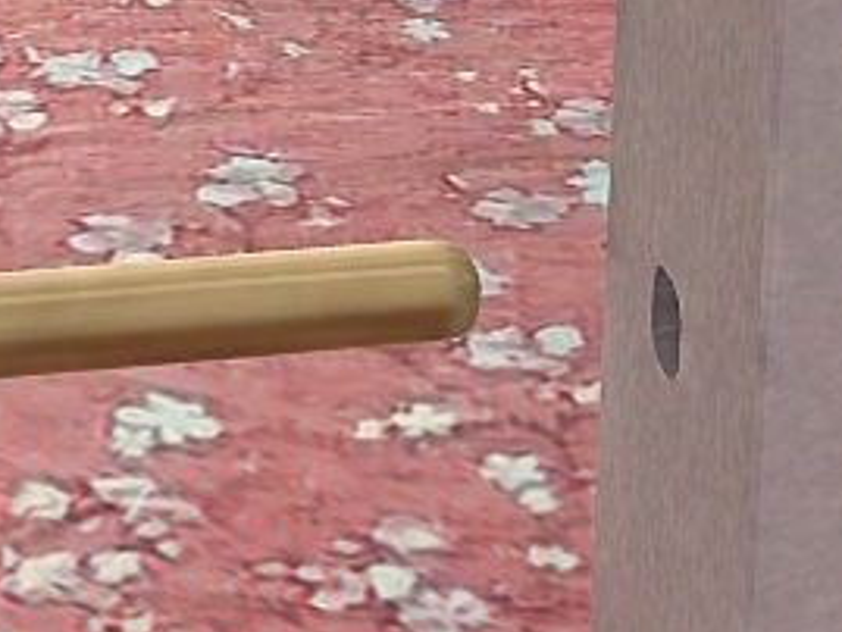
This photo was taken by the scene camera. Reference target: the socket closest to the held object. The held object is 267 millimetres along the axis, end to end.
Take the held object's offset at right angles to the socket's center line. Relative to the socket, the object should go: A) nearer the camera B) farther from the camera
B

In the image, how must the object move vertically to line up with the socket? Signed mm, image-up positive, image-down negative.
-3.7 mm

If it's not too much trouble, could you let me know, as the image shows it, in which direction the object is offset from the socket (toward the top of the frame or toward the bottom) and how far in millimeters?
Toward the top of the frame, 3.7 mm
